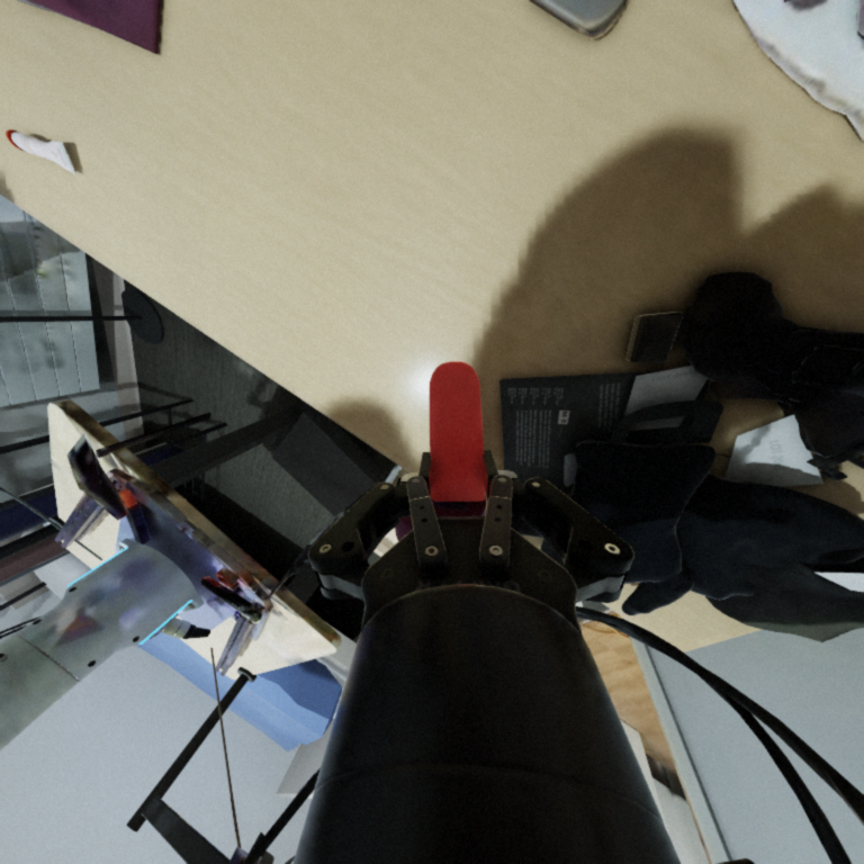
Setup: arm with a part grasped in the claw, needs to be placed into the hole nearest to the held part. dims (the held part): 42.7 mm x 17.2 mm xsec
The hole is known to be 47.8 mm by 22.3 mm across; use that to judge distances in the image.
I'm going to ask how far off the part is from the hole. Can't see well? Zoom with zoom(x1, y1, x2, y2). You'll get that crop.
zoom(310, 320, 560, 570)
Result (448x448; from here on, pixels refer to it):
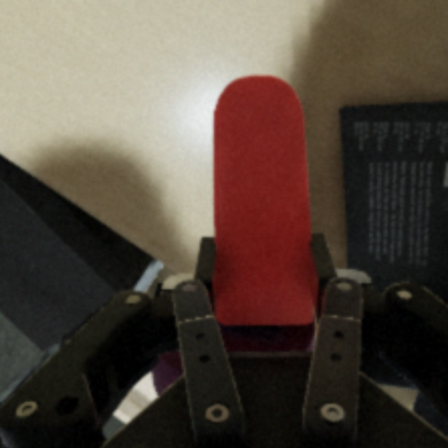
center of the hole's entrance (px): (229, 315)
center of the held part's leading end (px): (264, 314)
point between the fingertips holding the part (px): (262, 252)
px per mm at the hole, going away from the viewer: 1.4
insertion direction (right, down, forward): [0.04, 0.91, 0.41]
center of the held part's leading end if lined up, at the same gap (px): (229, 309)
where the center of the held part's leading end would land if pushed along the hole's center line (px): (264, 320)
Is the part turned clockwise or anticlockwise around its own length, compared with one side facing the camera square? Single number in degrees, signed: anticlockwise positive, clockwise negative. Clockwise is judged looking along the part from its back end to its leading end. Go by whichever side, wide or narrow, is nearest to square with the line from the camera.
0
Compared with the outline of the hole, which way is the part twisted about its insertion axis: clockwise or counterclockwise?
It's twisted counterclockwise.
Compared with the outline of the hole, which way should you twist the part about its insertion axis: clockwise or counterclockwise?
Twist it clockwise.
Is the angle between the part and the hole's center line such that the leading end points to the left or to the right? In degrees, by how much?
right, 1 degree
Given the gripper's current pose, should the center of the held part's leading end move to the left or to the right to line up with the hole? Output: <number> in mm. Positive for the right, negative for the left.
-16
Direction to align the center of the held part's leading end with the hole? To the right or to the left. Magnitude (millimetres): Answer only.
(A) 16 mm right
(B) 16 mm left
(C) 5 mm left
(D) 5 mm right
B
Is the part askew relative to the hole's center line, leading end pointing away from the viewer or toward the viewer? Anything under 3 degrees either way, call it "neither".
toward
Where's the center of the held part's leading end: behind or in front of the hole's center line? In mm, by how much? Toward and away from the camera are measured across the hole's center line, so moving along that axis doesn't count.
in front, 3 mm
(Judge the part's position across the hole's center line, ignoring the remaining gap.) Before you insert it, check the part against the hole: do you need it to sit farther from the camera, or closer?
Farther
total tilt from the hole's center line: 6 degrees
